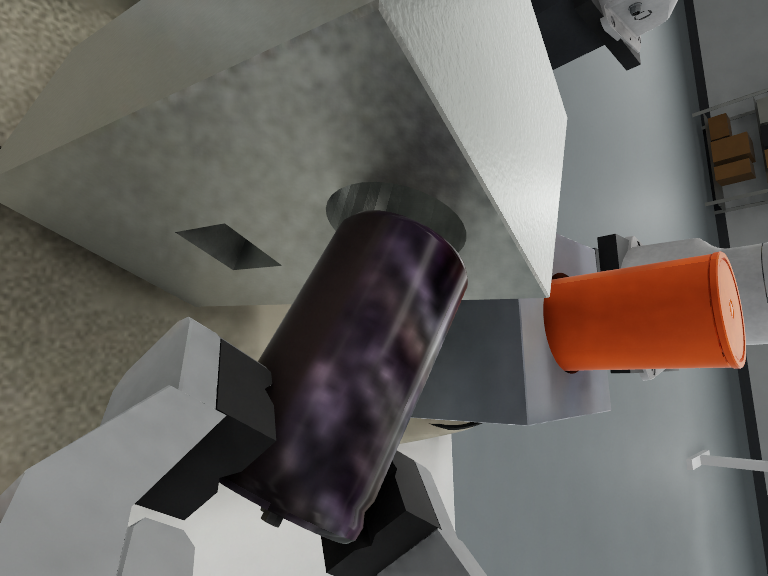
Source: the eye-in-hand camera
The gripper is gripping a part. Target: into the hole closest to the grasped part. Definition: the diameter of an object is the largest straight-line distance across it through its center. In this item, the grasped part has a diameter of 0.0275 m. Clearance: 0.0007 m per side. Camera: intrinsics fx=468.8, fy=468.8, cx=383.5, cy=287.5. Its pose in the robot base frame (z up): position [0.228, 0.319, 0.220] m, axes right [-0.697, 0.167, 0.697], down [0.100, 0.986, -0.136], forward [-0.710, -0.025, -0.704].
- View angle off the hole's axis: 59°
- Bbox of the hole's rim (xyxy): [325, 182, 466, 263]
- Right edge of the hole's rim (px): (464, 245)
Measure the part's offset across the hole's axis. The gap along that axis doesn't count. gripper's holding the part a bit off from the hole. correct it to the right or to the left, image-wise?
to the left
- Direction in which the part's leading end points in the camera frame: [0.42, -0.82, 0.39]
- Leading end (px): (405, 253)
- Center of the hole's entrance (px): (394, 227)
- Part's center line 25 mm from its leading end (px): (347, 364)
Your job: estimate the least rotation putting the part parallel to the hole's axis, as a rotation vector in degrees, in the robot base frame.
[6, -4, 9]
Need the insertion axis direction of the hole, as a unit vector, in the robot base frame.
[-0.53, -0.85, 0.00]
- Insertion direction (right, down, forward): [0.23, -0.89, 0.40]
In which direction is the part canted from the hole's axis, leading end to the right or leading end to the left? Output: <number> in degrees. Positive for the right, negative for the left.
+12
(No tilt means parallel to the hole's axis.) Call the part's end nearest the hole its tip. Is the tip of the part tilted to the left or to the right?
The tip is tilted to the right.
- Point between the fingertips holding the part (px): (293, 420)
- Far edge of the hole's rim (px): (387, 259)
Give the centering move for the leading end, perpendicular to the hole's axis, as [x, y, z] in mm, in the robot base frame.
[2.0, -1.3, -2.2]
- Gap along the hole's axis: 5.1 mm
